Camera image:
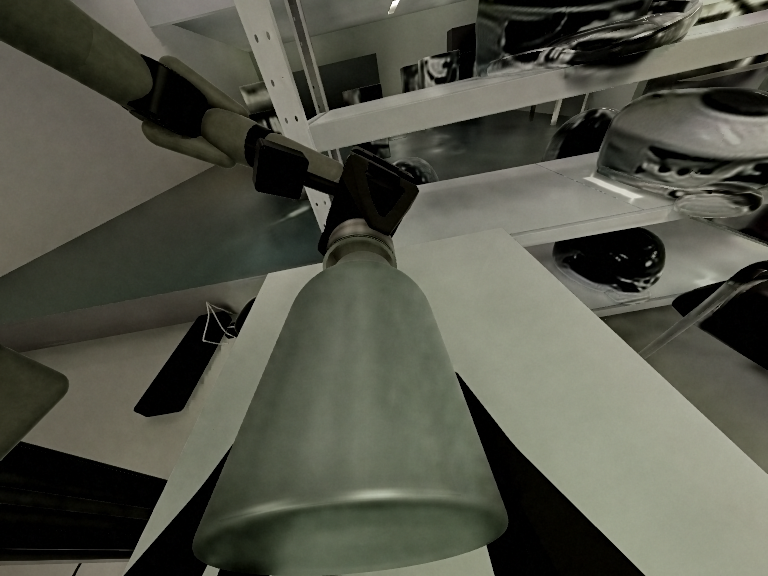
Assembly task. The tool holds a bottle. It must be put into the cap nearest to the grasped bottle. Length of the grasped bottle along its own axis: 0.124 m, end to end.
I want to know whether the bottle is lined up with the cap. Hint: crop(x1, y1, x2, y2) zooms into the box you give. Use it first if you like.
crop(110, 146, 540, 576)
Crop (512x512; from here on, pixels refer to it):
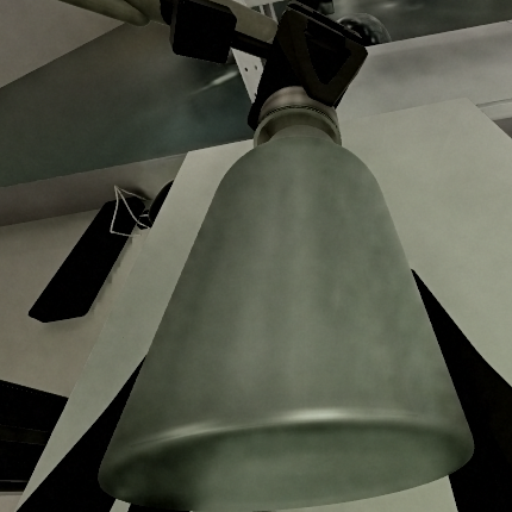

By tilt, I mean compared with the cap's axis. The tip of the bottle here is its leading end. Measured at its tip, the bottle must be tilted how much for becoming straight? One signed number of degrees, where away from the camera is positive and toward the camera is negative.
-7°

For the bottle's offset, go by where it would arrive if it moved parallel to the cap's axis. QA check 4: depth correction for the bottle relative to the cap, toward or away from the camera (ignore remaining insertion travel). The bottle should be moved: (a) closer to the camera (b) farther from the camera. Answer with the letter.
a

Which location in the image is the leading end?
(301, 158)

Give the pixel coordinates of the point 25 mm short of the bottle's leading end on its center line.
(301, 184)

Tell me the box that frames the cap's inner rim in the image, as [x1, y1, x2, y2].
[257, 111, 338, 177]

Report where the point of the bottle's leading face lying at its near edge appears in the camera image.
(302, 124)

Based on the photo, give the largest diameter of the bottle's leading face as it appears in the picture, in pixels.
74

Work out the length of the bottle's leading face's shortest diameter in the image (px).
62

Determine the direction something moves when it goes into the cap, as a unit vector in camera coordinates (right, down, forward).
[-0.05, -0.65, 0.76]

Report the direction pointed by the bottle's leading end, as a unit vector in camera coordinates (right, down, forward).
[-0.07, -0.56, 0.83]

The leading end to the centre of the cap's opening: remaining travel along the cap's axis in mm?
7 mm

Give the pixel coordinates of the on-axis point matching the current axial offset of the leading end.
(297, 154)

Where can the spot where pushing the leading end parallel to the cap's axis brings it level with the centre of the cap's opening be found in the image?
(301, 151)

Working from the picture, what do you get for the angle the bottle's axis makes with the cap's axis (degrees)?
7
